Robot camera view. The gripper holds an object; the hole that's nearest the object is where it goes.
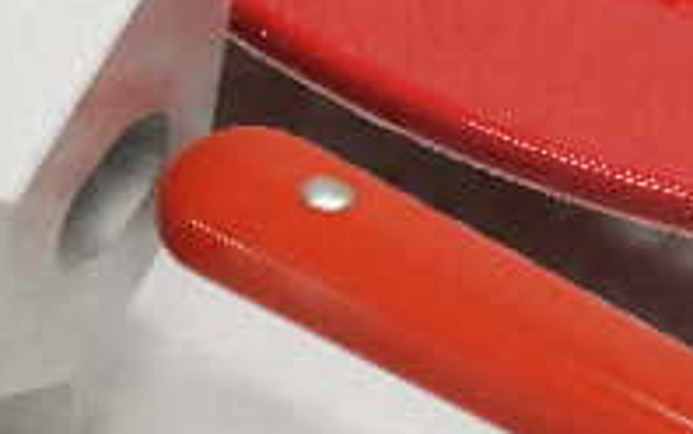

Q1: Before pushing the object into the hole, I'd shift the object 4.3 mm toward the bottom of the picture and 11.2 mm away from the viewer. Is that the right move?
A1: No. That move goes the wrong way. Swing the object's tail end 3 degrees toward the top of the picture and 7 degrees away from the viewer, pivoting on its leading end. Move the object 4.3 mm toward the bottom of the picture and 11.2 mm toward the viewer. Then guide it straight in.
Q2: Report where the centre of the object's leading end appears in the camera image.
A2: (172, 166)
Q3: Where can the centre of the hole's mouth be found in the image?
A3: (113, 191)
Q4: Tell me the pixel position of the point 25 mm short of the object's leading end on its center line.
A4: (391, 279)
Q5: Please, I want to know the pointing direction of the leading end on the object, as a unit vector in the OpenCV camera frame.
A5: [-0.85, -0.40, 0.35]
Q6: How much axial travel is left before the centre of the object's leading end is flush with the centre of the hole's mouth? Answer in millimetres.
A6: 0.4 mm
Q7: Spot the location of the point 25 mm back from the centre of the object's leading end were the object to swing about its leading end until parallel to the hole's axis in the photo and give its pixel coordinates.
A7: (406, 270)
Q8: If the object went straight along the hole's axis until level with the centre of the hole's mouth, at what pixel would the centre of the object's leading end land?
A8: (169, 164)
